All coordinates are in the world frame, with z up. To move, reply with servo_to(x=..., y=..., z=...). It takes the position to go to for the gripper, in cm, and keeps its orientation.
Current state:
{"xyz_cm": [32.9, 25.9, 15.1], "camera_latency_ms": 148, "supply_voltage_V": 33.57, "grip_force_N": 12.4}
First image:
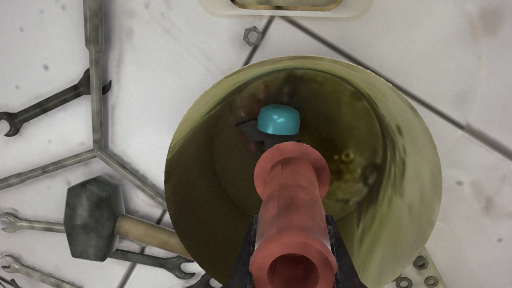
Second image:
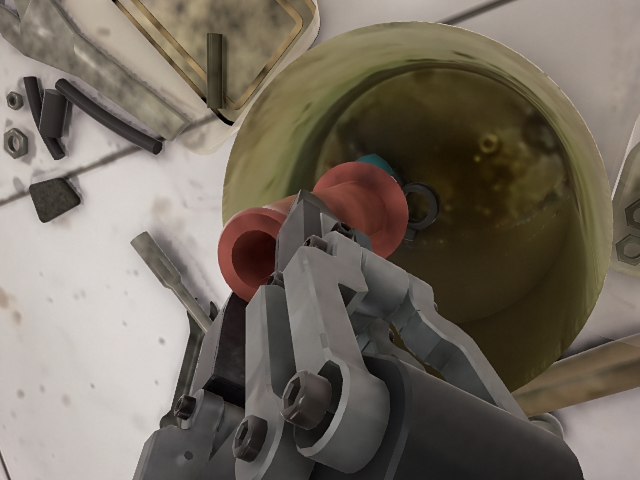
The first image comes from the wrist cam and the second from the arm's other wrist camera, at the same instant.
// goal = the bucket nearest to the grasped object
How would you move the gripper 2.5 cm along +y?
servo_to(x=32.9, y=28.4, z=15.1)
